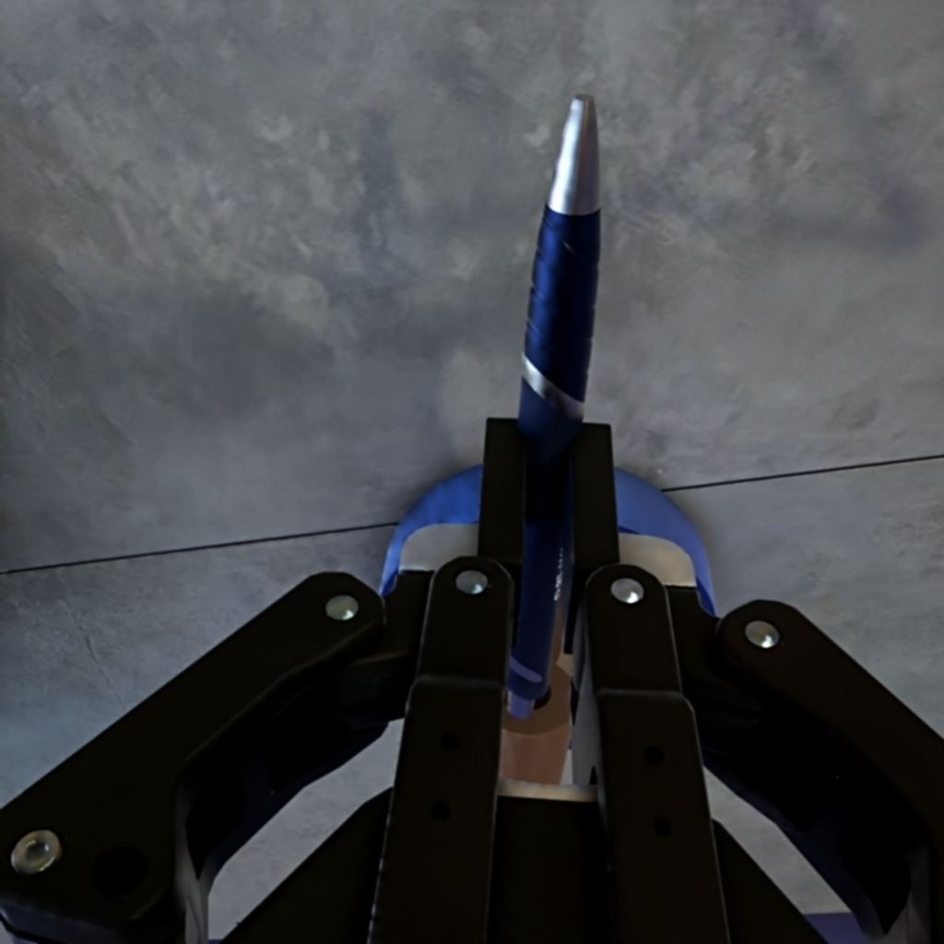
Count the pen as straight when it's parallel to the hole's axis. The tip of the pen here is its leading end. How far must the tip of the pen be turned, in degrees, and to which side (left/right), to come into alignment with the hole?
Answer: 2 degrees, left
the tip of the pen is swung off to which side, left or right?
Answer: right
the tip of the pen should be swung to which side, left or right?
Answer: left
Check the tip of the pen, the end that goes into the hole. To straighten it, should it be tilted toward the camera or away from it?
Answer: Toward the camera
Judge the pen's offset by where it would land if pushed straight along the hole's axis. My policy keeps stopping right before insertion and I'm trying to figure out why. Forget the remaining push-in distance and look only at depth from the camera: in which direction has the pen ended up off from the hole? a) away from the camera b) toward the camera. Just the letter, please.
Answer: b
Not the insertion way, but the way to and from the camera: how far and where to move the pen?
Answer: 12.6 mm farther from the camera
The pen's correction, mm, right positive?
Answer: 0.7 mm
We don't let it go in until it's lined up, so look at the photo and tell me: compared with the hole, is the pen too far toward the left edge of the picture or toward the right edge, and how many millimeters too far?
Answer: Toward the left edge, 0.7 mm
